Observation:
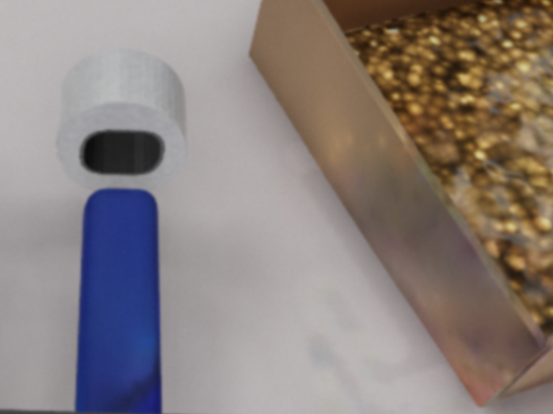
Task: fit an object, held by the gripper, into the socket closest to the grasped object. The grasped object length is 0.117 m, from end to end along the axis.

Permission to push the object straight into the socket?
No. Shift the object 6.4 mm closer to the camera. Then guide it straight in.
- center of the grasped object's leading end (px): (120, 197)
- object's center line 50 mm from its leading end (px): (118, 366)
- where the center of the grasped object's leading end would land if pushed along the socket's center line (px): (120, 171)
